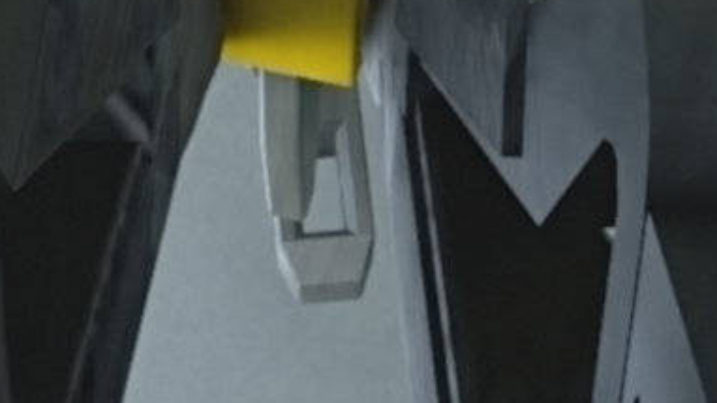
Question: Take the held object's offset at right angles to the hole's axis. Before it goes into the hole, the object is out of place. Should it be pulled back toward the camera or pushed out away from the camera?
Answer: Pushed out

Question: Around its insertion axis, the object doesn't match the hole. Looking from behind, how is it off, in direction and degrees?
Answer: Clockwise by 19°

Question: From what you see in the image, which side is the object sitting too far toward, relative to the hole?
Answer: The left

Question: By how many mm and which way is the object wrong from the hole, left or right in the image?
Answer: 2.7 mm left

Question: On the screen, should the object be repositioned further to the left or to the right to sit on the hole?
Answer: It should be repositioned further to the right.

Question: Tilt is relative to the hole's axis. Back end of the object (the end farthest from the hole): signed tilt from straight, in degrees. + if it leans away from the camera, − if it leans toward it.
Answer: 13°

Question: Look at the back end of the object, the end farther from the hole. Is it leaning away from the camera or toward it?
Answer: Away

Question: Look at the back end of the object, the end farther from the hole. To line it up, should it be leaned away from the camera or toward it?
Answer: Toward it
